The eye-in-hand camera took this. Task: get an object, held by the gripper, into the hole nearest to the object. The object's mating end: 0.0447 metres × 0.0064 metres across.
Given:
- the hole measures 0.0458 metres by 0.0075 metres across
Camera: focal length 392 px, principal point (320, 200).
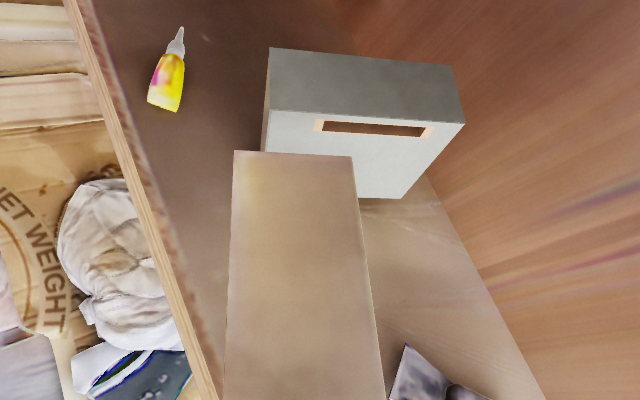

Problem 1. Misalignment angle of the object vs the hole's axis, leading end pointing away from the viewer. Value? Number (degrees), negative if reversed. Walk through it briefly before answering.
If it were straight, the object would be seen about 59° from end-on
It's seen about 53° from end-on
Its rear end leans 59 - 53 = 6° toward the viewer, so its leading end points away from the viewer
So: 6

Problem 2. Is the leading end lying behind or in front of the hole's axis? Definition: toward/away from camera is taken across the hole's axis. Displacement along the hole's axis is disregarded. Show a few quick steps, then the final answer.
Leading end at (294, 156), hole at (374, 129)
Gap along the axis ≈ 20.6 mm
Pushed straight in, it lands at (292, 112)
Its miss has a component of 24.7 px toward the viewer
Scale that way ≈ 1.44 px/mm
Offset = 24.7 / 1.44 = 17.2 mm
So: In front

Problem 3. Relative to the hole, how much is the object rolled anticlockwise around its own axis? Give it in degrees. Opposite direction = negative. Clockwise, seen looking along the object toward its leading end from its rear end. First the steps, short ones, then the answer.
Across its leading end, its midline runs from (234, 151) to (350, 161)
Matched to the hole, that would run from (234, 153) to (351, 159)
So it's rolled about 3° clockwise
So: -3

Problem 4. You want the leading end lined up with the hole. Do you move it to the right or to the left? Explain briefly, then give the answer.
Leading end at (294, 156), hole at (374, 129)
Gap along the axis ≈ 20.6 mm
Pushed straight in, it lands at (292, 112)
Its miss has a component of 79.6 px to the left
Scale that way ≈ 2.4 px/mm
Offset = 79.6 / 2.4 = 33.2 mm
So: Right

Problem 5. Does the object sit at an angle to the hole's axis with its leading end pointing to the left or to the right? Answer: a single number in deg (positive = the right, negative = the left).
-2

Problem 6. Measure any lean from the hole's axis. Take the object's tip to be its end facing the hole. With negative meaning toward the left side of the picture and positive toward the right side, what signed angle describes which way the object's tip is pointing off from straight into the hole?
-2°

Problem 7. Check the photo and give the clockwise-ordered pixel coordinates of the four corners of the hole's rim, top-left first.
(324, 120), (426, 127), (419, 137), (321, 130)

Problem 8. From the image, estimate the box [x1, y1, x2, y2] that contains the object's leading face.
[233, 146, 352, 165]

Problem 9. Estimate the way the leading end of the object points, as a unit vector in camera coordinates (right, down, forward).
[-0.08, -0.86, 0.50]
